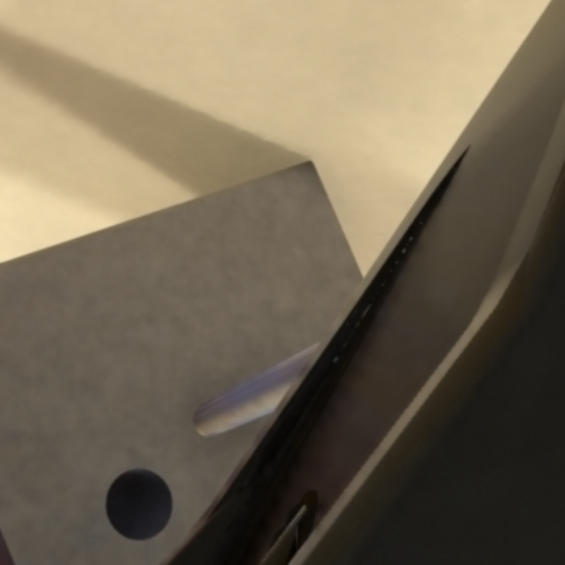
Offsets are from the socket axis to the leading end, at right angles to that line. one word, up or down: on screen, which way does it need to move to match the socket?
down
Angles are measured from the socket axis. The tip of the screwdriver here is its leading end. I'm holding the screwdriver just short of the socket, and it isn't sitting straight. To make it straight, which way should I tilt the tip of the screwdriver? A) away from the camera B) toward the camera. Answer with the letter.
B
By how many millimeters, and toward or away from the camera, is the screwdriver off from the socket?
4 mm away from the camera.
